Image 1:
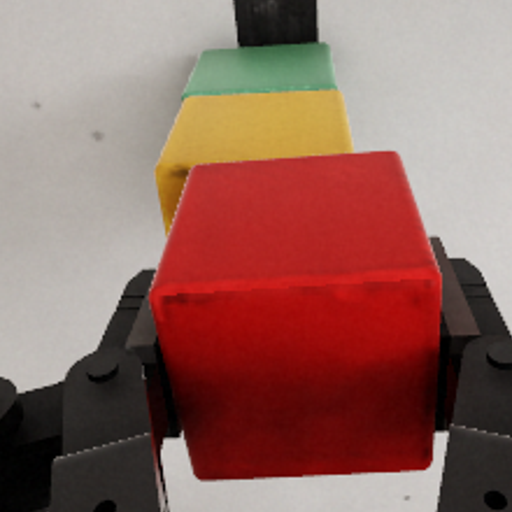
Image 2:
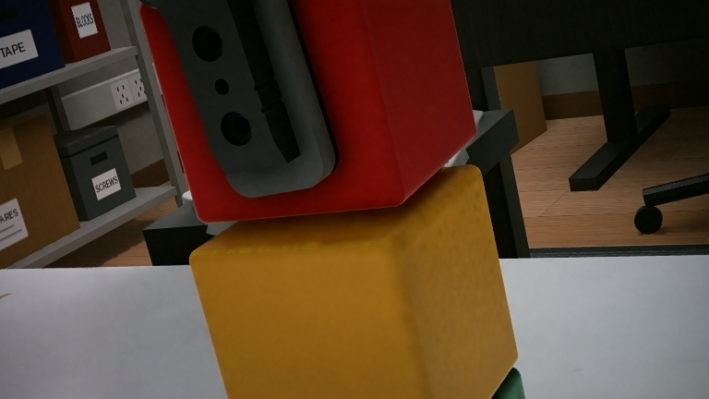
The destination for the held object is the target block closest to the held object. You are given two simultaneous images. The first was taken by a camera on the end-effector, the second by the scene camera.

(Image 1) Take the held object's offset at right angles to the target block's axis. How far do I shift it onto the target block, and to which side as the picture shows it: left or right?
10 mm to the left
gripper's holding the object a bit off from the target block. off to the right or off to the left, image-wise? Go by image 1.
to the right
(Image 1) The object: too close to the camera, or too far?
Too close
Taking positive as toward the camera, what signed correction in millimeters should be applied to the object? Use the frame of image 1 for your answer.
-4 mm
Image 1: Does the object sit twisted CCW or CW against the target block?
It sits twisted 2° CCW.
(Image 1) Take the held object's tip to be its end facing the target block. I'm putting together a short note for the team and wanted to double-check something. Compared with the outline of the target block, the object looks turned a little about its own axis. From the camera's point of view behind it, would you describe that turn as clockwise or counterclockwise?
Counterclockwise
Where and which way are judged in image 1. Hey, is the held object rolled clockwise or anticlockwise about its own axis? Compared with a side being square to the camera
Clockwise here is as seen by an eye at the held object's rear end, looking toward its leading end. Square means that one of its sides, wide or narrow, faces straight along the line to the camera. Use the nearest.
anticlockwise
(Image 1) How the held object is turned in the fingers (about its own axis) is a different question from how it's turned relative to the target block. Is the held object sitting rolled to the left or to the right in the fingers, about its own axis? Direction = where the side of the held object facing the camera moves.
left
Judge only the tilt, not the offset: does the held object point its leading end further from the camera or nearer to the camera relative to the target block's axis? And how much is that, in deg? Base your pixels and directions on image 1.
0°
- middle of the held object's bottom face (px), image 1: (301, 242)
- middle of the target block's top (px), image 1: (261, 249)
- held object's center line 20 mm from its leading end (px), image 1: (302, 295)
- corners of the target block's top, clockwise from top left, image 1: (152, 169), (356, 160), (356, 318), (181, 324)
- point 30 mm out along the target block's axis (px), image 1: (254, 333)
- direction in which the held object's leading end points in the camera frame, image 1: [0.01, -0.50, 0.86]
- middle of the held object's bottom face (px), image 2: (343, 180)
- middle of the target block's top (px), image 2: (337, 205)
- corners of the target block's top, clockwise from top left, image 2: (183, 253), (296, 178), (480, 161), (390, 241)
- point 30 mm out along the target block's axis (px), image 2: (303, 64)
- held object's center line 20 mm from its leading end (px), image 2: (321, 90)
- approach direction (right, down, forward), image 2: [0.22, 0.94, 0.26]
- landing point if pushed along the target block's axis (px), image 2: (346, 190)
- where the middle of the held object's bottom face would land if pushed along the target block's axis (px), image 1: (301, 237)
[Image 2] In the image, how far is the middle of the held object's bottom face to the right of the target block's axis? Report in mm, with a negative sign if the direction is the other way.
3
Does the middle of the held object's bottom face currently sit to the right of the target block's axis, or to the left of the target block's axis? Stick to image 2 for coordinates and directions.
right
